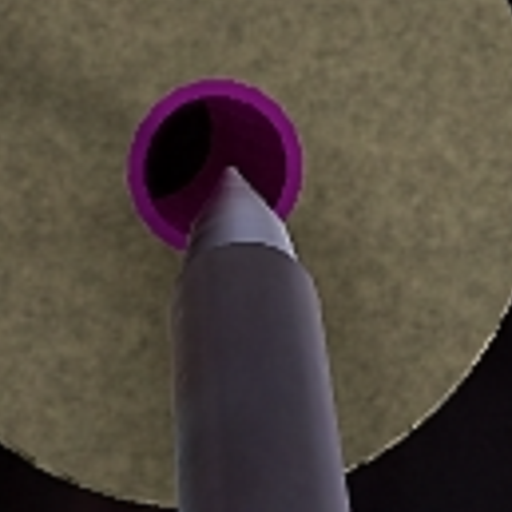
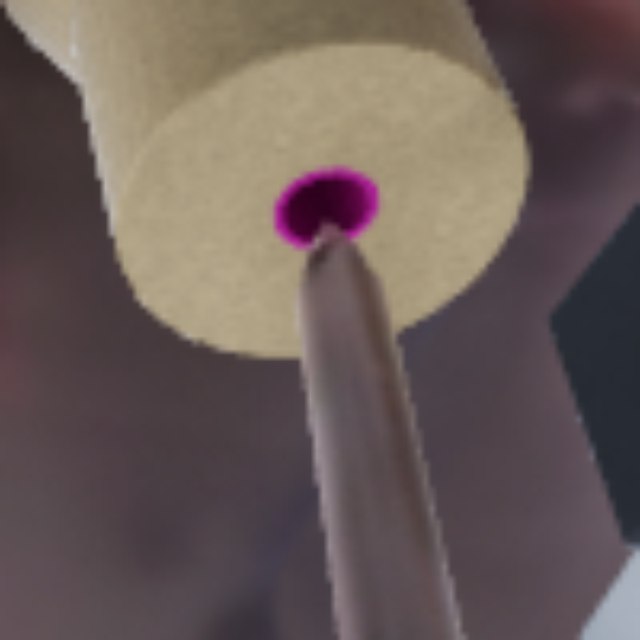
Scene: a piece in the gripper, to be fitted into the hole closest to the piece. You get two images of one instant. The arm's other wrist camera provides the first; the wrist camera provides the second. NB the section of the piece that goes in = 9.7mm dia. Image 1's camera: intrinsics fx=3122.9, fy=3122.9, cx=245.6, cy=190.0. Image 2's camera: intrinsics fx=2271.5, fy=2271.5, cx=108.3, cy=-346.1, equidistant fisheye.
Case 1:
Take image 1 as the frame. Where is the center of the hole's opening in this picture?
[215, 168]
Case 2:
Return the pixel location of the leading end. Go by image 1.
[229, 172]
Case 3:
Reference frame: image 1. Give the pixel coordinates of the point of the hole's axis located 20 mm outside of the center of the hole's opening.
[283, 203]
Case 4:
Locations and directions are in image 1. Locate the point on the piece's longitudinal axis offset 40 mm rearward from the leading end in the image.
[259, 461]
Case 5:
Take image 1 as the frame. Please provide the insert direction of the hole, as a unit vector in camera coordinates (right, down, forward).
[-0.23, -0.12, 0.97]
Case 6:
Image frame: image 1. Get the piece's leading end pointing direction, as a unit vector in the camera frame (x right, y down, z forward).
[-0.05, -0.43, 0.90]
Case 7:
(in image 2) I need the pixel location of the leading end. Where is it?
[326, 224]
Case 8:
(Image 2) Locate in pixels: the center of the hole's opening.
[326, 209]
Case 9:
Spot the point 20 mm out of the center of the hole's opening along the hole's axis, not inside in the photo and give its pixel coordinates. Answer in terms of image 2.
[366, 327]
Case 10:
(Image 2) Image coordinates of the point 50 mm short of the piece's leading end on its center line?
[363, 428]
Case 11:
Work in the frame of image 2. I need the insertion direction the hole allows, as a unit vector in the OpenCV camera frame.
[-0.15, -0.46, 0.88]
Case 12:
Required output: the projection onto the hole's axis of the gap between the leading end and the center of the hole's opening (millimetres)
2 mm
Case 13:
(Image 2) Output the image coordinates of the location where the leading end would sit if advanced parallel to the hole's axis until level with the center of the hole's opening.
[323, 212]
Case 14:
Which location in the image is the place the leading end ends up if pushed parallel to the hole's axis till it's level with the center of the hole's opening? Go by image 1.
[223, 169]
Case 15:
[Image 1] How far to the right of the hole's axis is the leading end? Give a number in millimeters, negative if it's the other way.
1
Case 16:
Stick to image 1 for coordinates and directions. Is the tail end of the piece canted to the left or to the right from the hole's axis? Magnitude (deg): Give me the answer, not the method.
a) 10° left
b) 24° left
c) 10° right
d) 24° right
a
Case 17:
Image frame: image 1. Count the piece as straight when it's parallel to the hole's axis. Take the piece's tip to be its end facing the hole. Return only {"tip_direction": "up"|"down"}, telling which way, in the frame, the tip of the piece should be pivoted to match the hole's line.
{"tip_direction": "down"}
